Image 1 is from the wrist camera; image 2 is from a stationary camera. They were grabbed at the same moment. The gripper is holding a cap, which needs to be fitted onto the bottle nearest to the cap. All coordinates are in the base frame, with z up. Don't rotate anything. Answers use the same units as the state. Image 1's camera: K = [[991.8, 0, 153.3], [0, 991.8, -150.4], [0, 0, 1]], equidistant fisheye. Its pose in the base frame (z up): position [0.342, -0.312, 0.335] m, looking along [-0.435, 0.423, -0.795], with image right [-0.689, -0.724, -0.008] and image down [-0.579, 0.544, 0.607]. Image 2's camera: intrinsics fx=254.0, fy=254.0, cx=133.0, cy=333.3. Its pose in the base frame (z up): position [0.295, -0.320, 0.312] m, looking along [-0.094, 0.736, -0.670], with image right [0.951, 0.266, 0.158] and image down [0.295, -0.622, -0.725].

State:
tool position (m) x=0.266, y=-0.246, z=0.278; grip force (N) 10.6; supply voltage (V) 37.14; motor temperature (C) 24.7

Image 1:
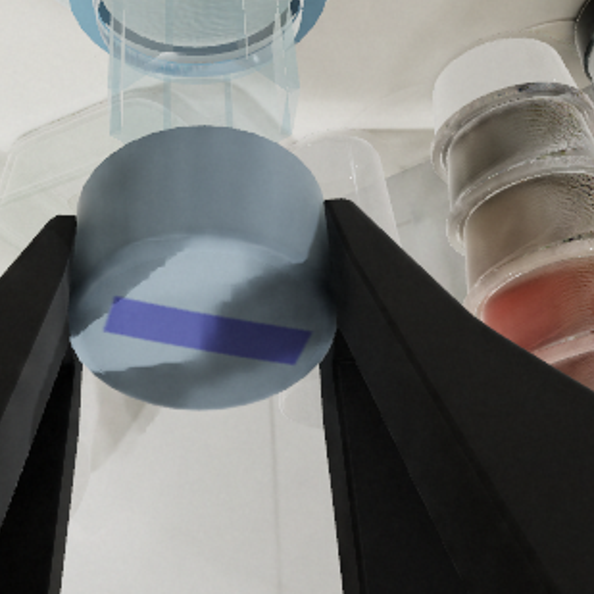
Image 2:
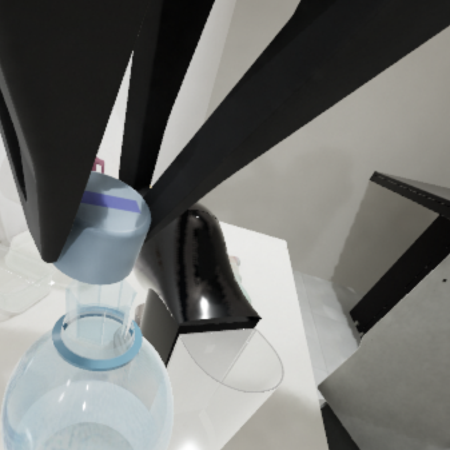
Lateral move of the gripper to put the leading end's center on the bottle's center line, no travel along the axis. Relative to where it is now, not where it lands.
x=0.007, y=-0.007, z=0.000

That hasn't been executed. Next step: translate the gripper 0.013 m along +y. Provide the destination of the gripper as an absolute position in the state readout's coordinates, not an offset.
x=0.266, y=-0.233, z=0.278
